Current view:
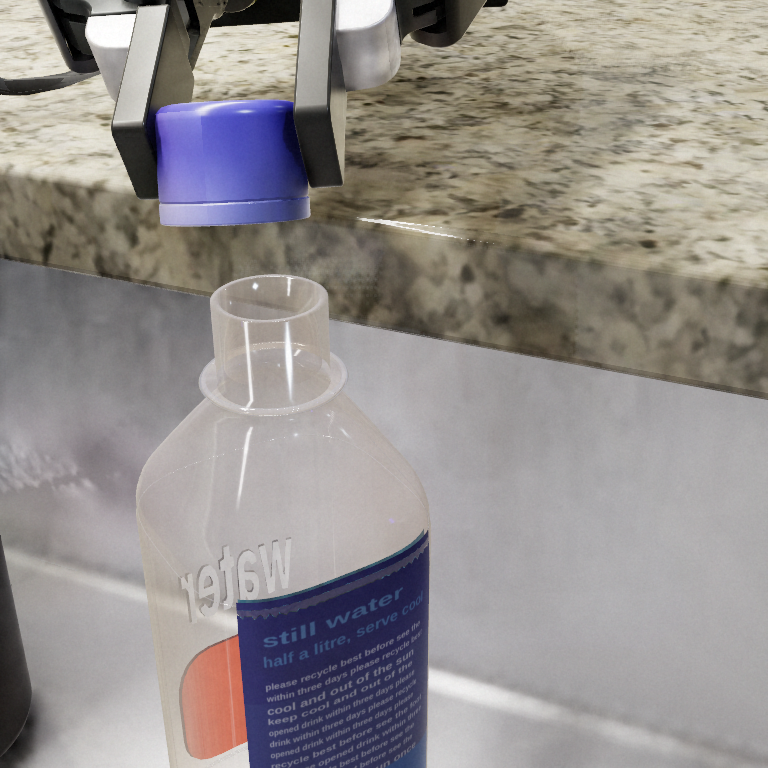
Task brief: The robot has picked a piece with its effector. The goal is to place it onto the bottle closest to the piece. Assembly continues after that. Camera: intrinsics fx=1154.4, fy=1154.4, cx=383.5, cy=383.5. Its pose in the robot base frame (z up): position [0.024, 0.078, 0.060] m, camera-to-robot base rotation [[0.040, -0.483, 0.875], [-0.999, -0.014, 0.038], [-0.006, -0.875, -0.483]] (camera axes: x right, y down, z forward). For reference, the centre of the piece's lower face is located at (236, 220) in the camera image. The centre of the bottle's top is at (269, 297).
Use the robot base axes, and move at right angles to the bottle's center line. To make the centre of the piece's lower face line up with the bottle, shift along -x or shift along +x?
+x

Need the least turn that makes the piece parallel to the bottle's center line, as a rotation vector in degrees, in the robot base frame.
[3, -17, 0]

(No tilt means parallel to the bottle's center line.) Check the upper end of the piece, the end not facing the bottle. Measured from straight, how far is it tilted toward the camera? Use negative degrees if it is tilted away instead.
-17°

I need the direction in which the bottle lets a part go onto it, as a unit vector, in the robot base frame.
[0.00, 0.00, -1.00]

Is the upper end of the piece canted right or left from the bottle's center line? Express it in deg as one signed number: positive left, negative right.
0

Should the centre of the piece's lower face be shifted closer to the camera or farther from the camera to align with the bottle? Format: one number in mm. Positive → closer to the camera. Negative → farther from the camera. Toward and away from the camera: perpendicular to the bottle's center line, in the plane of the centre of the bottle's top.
-0.7

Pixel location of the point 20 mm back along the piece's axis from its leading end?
(229, 120)

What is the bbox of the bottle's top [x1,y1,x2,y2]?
[210, 274, 328, 323]

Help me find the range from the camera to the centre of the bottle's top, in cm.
24.9 cm

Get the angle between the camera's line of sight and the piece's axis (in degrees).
87°

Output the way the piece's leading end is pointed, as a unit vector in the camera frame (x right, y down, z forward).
[0.04, 0.98, 0.20]

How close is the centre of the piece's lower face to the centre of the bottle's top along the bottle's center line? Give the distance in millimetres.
18.1 mm

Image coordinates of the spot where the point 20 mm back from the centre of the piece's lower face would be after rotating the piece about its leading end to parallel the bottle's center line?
(229, 124)

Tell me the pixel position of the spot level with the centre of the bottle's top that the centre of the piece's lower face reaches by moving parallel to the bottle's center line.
(241, 300)

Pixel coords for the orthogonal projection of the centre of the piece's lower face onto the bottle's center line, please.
(264, 217)

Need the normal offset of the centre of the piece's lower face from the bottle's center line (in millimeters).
5.9 mm
